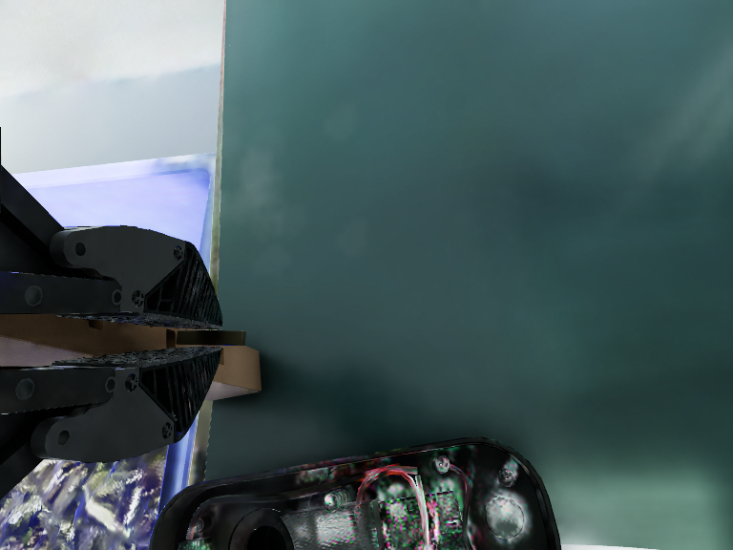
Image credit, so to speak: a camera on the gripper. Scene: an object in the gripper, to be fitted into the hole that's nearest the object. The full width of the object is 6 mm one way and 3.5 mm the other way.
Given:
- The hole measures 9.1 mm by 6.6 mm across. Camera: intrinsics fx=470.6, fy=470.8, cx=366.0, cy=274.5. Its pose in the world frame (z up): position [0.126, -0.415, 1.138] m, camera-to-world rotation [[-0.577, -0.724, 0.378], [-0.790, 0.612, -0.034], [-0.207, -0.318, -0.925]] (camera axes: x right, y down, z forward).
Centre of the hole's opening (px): (170, 339)
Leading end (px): (178, 337)
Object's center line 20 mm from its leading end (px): (221, 338)
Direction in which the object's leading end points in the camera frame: [-0.98, 0.01, 0.19]
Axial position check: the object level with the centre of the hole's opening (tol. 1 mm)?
No
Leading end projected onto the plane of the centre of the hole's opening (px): (166, 339)
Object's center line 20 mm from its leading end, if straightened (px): (221, 328)
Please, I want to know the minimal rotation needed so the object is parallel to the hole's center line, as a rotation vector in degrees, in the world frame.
[-1, 1, 12]
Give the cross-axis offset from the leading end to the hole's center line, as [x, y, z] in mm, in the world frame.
[0.5, -0.3, -3.1]
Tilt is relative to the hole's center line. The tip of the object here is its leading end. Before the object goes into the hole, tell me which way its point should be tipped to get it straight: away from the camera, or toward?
Toward
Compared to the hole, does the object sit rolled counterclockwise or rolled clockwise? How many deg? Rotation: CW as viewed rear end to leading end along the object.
Unclear from this view: somewhere between 1° clockwise and 29° counterclockwise. A closer look or another angle would help.
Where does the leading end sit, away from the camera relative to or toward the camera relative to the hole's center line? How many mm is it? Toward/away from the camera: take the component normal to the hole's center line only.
3.1 mm toward
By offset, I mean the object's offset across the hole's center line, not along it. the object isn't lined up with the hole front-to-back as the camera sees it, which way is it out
forward, toward the camera
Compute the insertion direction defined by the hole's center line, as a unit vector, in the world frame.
[0.46, 0.89, 0.00]
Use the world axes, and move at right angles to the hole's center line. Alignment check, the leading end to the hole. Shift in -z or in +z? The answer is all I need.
-z
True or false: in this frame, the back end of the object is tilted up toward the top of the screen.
False
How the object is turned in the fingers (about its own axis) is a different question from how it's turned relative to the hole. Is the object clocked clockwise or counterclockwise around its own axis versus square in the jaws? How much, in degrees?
Can't tell exactly from this view: probably between 24° clockwise and 6° counterclockwise. I'd look again from closer, or from another side.
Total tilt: 12°
